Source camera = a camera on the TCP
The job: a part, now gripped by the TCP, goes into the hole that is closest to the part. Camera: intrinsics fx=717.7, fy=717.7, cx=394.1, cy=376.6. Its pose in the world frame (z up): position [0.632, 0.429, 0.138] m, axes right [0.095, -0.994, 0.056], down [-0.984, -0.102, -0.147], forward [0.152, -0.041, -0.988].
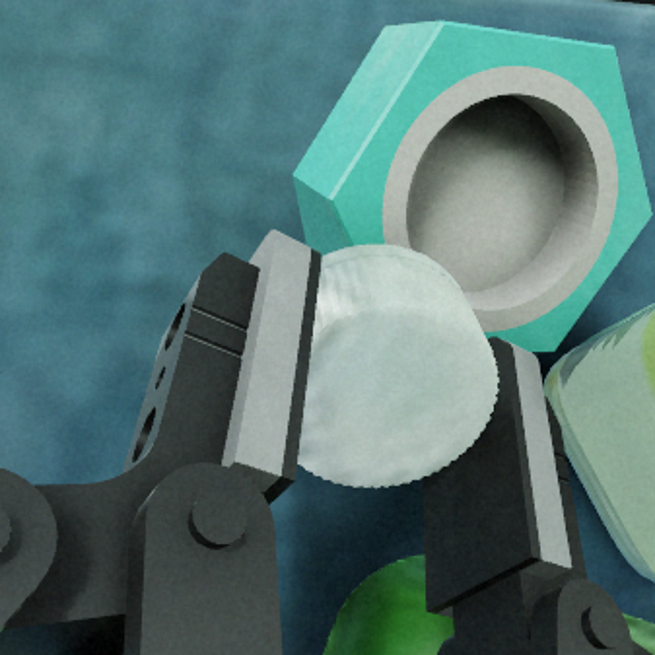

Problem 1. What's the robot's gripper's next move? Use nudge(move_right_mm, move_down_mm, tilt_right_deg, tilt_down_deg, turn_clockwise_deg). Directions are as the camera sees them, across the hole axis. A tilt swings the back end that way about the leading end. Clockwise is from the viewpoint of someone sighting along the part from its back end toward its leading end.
nudge(25.2, -17.4, 9, -11, 0)

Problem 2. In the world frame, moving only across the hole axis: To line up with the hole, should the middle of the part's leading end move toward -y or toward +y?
-y

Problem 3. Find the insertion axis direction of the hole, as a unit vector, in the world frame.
[0.48, 0.34, -0.81]

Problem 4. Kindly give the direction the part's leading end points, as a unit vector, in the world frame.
[0.67, 0.20, -0.71]
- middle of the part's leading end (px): (369,338)
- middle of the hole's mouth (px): (506,208)
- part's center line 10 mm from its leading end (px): (379,375)
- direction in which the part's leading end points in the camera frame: [-0.17, -0.58, 0.80]
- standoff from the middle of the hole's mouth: 5 mm
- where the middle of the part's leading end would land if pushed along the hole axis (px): (359,327)
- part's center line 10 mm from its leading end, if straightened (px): (390,361)
